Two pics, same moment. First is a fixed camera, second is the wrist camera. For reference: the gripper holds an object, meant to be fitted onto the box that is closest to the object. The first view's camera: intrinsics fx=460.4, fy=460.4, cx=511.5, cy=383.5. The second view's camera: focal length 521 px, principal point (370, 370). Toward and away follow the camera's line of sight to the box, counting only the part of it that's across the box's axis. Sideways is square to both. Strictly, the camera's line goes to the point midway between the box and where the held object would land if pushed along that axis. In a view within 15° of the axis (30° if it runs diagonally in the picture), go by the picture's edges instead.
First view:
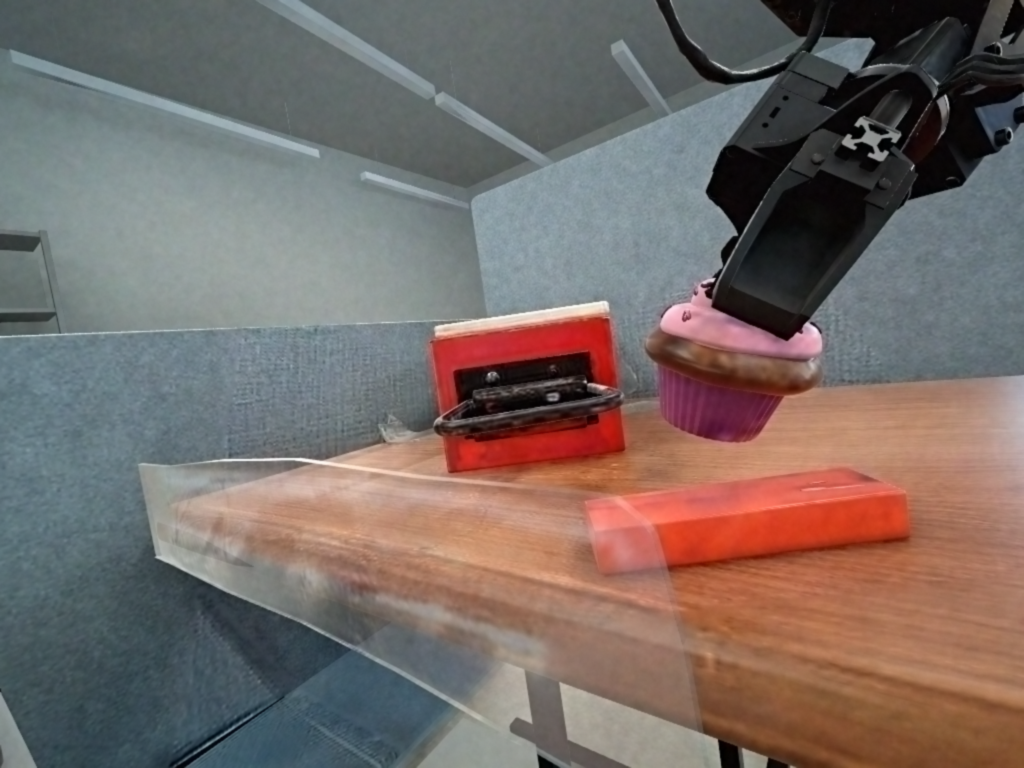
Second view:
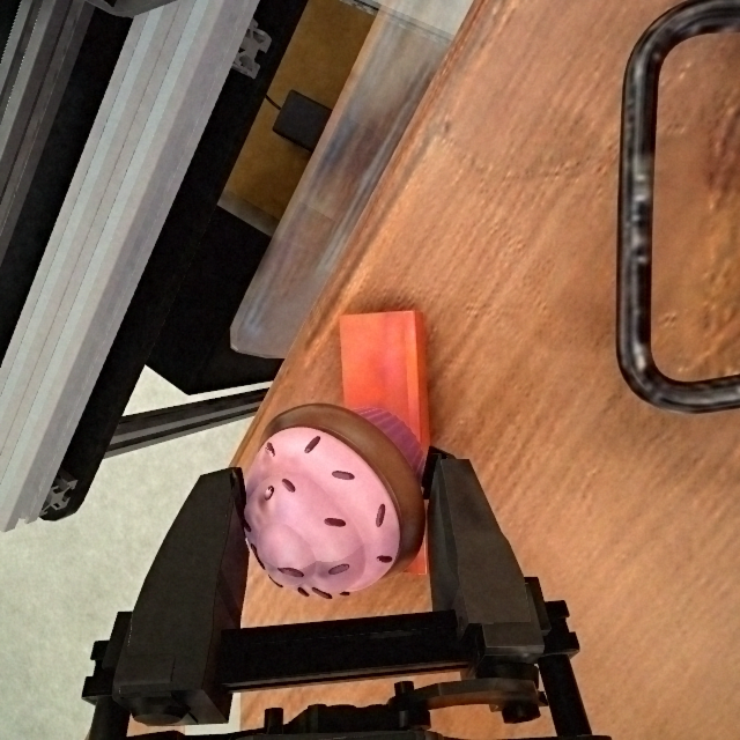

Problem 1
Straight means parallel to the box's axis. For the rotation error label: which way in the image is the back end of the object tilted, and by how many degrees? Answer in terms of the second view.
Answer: Left, 13°

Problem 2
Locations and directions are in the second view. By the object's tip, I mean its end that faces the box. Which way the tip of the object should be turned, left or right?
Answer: It should be turned to the left.

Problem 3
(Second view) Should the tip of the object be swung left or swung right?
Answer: It should be swung left.

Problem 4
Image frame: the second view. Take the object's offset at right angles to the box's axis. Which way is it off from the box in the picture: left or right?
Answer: Right

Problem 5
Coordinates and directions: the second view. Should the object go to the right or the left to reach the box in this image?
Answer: The left

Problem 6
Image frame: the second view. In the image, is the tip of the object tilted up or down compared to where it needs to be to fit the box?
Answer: up

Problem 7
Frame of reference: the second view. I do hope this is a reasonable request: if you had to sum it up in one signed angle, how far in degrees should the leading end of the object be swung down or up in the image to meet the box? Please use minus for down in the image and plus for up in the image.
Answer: -15°

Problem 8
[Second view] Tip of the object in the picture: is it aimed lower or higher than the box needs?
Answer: higher

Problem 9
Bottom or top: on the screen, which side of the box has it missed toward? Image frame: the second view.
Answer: top

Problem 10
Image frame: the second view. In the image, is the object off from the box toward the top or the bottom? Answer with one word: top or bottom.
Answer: top
